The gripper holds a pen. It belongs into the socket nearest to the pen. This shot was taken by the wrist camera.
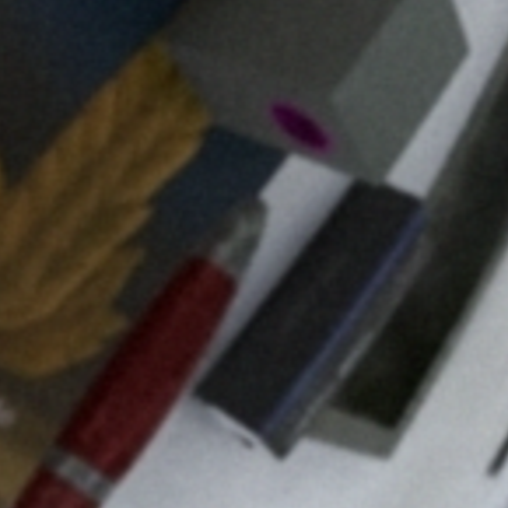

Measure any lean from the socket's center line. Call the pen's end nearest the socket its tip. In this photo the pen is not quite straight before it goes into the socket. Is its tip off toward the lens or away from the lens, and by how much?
Away from the lens, 9°

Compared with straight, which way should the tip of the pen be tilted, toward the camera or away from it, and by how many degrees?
Toward the camera, 9°

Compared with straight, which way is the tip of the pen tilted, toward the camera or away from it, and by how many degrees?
Away from the camera, 9°

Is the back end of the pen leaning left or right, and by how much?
Right, 4°

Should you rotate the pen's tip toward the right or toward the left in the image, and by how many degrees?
Toward the right, 4°

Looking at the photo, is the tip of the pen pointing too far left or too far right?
It's pointing too far left.

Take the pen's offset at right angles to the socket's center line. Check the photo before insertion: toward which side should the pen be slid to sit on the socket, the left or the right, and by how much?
The left, 2.2 mm
